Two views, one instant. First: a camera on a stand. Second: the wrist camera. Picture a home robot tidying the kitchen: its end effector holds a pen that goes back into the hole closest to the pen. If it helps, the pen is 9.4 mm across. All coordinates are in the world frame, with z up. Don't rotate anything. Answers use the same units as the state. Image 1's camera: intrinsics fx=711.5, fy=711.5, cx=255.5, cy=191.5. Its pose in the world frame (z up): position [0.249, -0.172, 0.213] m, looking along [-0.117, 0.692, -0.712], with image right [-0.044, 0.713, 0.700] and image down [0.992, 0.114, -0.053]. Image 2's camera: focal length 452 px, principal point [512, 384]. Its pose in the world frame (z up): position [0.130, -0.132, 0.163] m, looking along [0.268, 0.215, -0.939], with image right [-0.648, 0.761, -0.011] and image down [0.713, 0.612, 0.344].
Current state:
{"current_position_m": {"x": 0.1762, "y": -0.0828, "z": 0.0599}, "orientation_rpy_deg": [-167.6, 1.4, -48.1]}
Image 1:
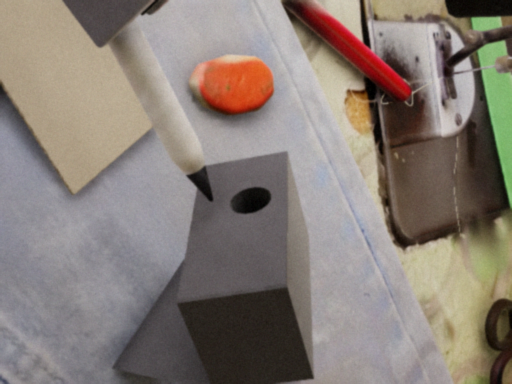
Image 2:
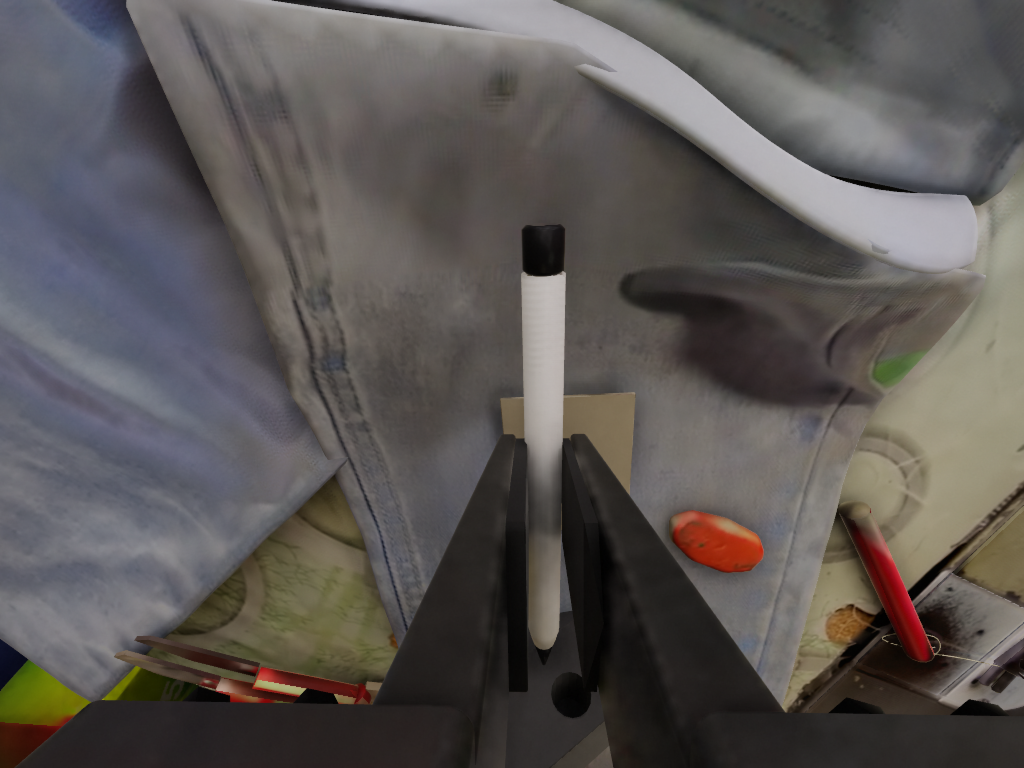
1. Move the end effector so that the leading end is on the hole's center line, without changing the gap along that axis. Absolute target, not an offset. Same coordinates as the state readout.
{"x": 0.1721, "y": -0.0754, "z": 0.0666}

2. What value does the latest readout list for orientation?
[-167.6, 1.4, -48.1]
